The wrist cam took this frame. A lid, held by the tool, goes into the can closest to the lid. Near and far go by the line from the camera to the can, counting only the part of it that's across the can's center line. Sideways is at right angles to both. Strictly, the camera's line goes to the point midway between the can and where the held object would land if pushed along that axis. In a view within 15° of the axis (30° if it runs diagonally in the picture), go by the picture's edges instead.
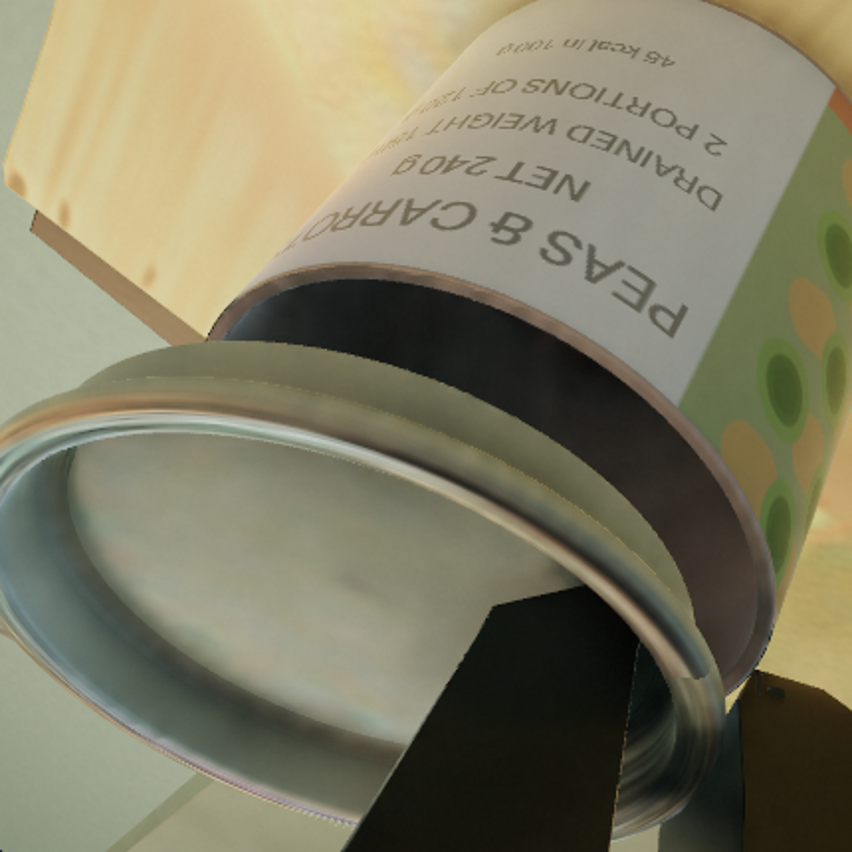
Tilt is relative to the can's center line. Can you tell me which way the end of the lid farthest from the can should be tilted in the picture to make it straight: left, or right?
Left

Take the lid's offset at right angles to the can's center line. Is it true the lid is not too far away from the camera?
Yes

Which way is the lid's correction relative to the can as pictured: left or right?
Right

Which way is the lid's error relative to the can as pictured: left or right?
Left
